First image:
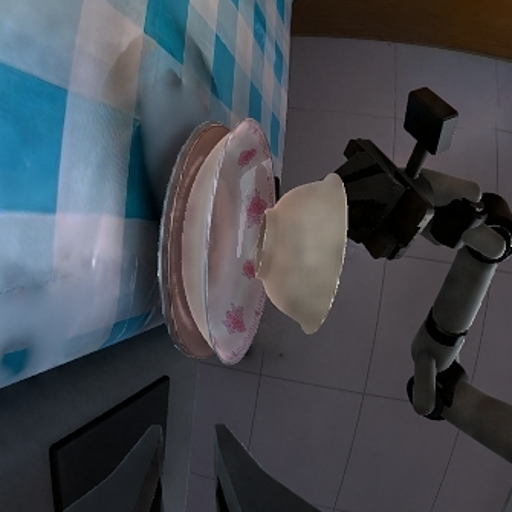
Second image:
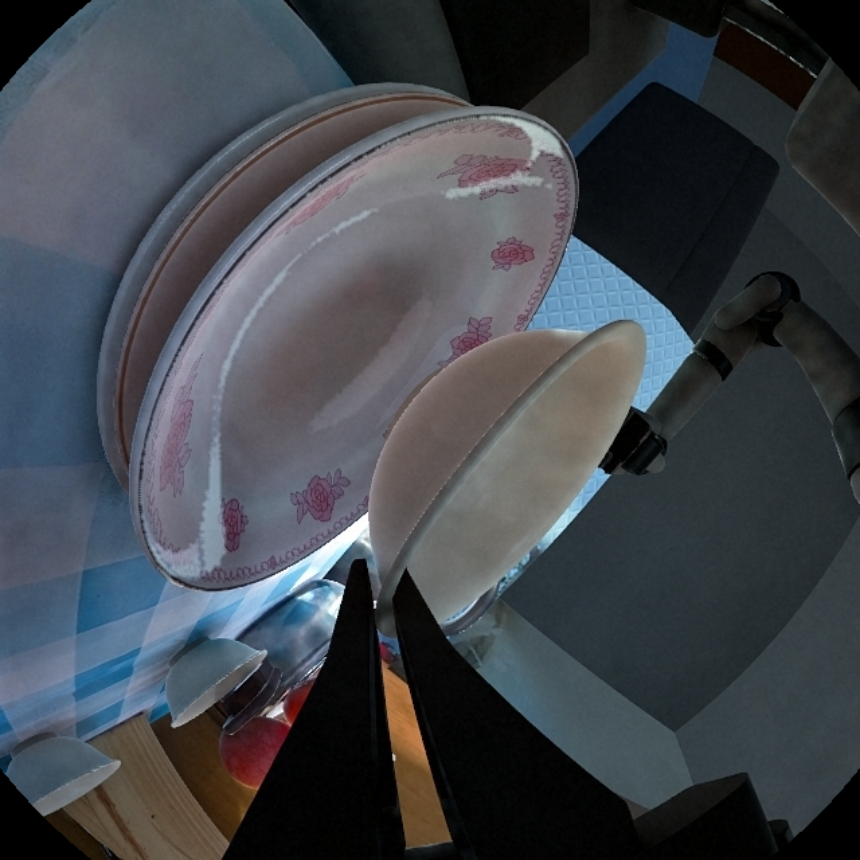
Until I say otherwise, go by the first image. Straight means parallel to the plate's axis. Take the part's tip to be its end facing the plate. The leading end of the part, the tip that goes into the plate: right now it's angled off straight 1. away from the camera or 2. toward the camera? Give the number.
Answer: 2

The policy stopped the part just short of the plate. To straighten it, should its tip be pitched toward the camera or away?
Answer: Its tip should be pitched away from the camera.

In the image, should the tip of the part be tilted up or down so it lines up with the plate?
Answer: down

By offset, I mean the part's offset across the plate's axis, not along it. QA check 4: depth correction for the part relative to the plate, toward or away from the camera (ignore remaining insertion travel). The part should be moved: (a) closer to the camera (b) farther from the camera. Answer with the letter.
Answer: b

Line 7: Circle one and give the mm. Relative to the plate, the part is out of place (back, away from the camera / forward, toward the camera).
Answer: Forward, toward the camera, 9.7 mm
